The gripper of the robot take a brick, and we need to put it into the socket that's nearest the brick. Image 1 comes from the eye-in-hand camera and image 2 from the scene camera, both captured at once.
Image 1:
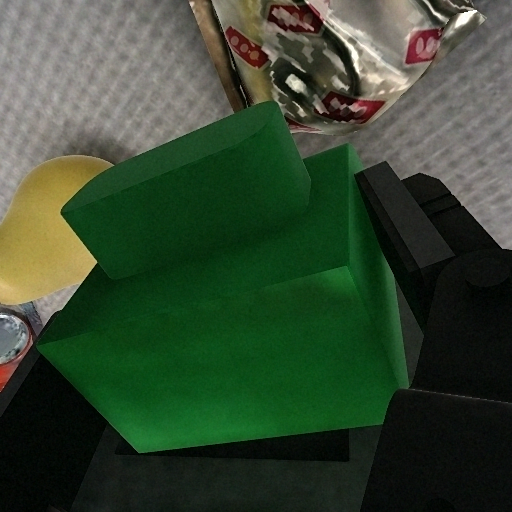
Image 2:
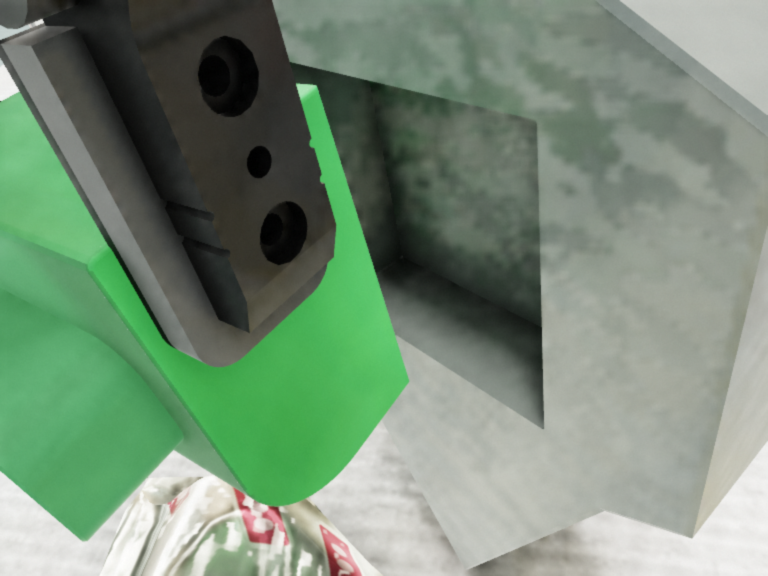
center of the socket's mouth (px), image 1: [242, 360]
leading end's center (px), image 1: [276, 334]
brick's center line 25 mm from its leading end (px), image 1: [234, 261]
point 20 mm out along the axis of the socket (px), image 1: [226, 319]
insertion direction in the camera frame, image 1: [0.21, 0.76, 0.62]
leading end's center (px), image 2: [240, 226]
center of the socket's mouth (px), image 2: [404, 239]
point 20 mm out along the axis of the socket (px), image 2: [325, 290]
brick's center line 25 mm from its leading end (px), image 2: [139, 314]
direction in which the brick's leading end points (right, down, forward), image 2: [0.55, -0.64, 0.53]
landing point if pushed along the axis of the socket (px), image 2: [342, 171]
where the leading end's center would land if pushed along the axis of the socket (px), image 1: [291, 388]
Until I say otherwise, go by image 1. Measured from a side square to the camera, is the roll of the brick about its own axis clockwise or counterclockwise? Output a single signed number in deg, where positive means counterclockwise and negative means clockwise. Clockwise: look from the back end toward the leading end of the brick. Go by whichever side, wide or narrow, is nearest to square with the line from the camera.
-28
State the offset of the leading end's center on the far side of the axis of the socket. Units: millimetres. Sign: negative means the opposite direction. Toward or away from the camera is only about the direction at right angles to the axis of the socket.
-15.9
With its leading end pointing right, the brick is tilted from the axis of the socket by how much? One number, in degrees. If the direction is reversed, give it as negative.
+11
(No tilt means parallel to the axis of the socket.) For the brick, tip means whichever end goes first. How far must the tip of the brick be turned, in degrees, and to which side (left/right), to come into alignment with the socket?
11 degrees, left
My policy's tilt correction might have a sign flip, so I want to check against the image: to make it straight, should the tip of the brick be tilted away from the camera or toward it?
The tip should be tilted away from the camera.
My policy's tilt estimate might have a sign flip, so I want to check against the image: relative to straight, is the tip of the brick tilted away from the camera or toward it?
The tip is tilted toward the camera.
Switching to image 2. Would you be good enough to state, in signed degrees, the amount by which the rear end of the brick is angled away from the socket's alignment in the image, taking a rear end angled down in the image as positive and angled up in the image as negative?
+12°
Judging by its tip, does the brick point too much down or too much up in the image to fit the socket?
up
